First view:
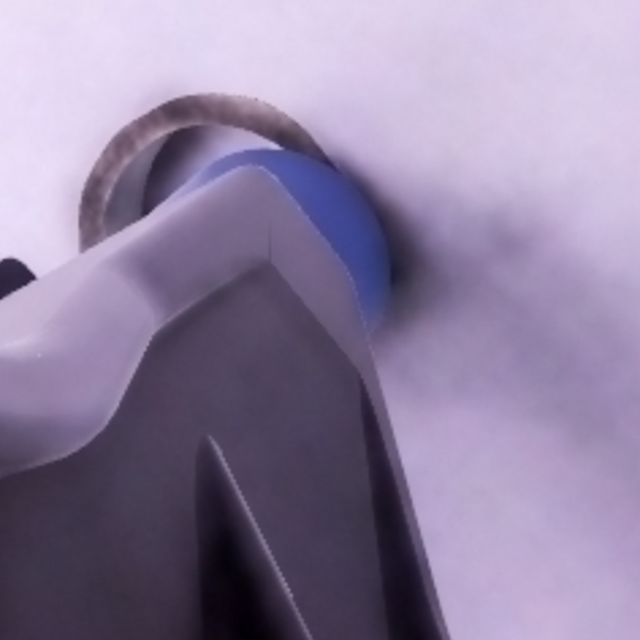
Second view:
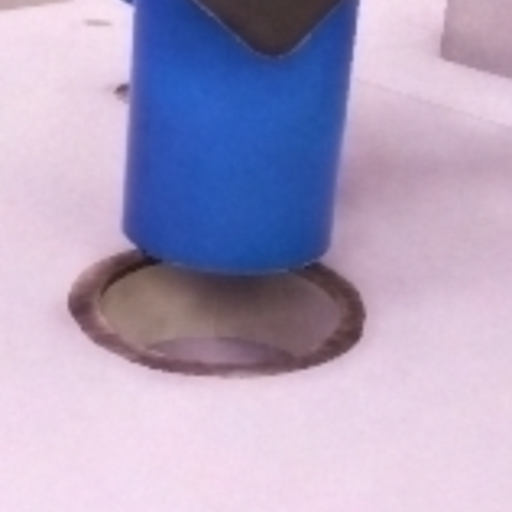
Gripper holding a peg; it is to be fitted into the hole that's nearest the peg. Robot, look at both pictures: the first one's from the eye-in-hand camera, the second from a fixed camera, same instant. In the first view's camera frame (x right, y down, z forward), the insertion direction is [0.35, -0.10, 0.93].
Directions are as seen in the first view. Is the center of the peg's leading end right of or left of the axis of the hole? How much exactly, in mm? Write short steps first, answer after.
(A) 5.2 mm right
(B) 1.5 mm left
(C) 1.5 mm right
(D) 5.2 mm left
Leading end at [276, 262], hole at [218, 249]
Gap along the axis ≈ 2.9 mm
Pushed straight in, it lands at [290, 251]
Its miss has a component of 71.5 px right
Scale that way ≈ 13.66 px/mm
Offset = 71.5 / 13.66 = 5.2 mm
Answer: A
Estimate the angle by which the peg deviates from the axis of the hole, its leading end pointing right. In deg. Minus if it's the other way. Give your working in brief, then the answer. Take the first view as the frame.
Leading end at [276, 262]
10 mm back along its center line: [235, 305]
If it were straight, that would be at [226, 301]
The difference has a component of 8.7 px right
At about 14.69 px/mm, that's 8.7 / 14.69 = 0.6 mm
Its back end leans asin(0.6 / 10) = 3° that way, so its leading end points left
Answer: -3
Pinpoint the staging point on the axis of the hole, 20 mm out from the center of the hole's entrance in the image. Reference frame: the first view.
[110, 329]
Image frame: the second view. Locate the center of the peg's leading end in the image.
[227, 236]
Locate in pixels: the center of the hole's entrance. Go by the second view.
[221, 301]
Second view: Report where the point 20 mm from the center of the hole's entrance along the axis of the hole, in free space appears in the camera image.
[237, 36]
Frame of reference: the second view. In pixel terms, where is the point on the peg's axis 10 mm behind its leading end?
[238, 110]
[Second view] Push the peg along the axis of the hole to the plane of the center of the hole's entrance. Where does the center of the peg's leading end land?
[224, 270]
